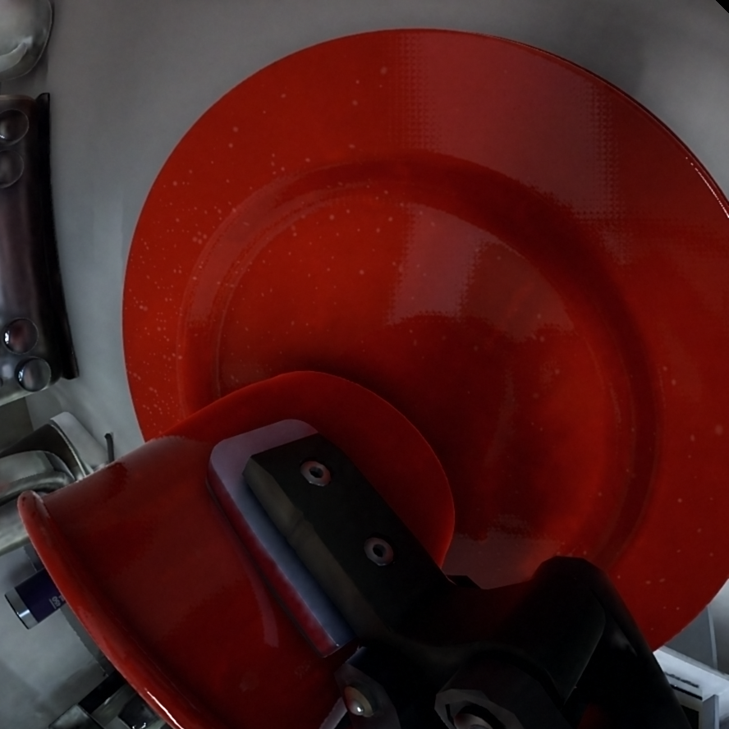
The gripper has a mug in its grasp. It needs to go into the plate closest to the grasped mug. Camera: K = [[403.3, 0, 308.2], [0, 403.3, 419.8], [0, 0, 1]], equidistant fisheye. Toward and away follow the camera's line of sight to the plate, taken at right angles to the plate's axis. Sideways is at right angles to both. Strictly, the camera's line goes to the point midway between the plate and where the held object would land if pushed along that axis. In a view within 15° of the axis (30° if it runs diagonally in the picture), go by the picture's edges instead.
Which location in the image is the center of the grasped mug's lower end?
(340, 482)
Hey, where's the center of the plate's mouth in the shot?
(350, 472)
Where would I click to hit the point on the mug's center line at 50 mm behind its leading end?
(226, 586)
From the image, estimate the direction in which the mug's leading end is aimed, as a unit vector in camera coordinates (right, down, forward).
[0.61, -0.44, 0.66]
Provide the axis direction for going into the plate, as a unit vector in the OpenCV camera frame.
[0.56, -0.40, 0.72]
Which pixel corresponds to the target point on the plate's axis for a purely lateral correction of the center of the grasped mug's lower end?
(341, 481)
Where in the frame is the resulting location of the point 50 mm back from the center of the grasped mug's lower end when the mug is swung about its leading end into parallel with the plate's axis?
(233, 584)
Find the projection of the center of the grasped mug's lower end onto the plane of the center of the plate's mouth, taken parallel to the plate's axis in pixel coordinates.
(349, 472)
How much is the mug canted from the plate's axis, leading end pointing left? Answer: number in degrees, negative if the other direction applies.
-0.6
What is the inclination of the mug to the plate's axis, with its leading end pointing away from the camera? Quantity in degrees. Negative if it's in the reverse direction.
-5.1
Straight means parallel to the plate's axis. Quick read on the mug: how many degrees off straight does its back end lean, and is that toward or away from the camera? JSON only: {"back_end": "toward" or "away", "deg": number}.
{"back_end": "away", "deg": 5.1}
